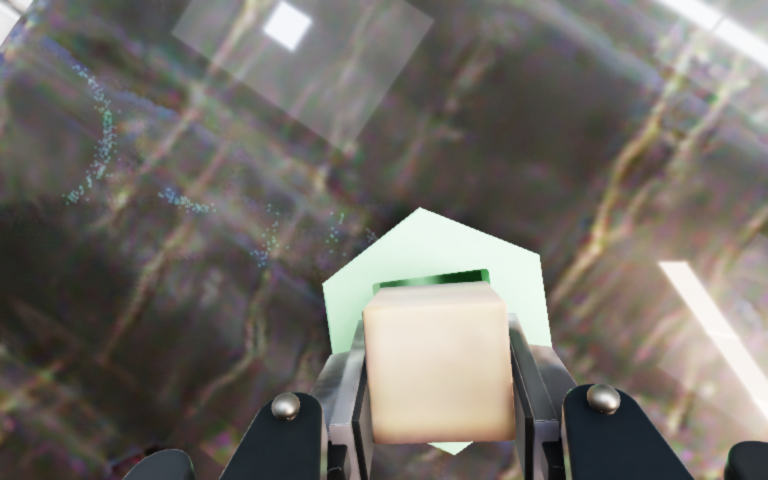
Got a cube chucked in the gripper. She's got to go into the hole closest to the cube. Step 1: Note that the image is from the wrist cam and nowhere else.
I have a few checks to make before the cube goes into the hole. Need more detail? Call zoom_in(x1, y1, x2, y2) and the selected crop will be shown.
zoom_in(330, 220, 560, 450)
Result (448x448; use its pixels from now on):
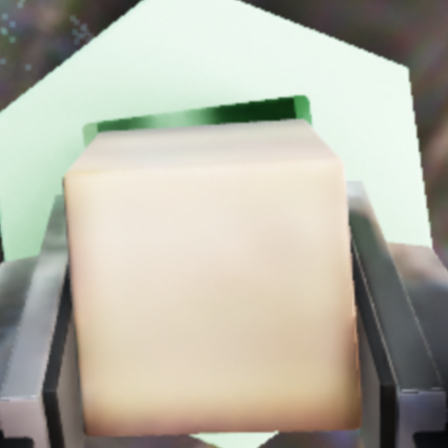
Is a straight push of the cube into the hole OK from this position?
No. Twist the cube 4° counterclockwise, as seen from its back end. Then push it straight in.
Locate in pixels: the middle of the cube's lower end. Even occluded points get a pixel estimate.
(208, 225)
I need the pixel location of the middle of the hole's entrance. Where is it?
(208, 218)
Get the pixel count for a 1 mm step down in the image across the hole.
6.7
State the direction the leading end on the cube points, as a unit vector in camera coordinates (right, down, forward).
[0.11, -0.03, 0.99]
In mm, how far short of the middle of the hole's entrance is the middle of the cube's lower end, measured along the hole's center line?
Unclear when looking along the axis: about 0 to 12 mm. A look from the side would help.
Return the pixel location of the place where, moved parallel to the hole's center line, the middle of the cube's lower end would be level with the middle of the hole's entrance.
(207, 220)
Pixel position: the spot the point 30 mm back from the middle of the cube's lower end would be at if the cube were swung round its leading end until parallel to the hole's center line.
(215, 288)
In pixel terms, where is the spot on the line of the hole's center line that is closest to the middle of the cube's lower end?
(209, 222)
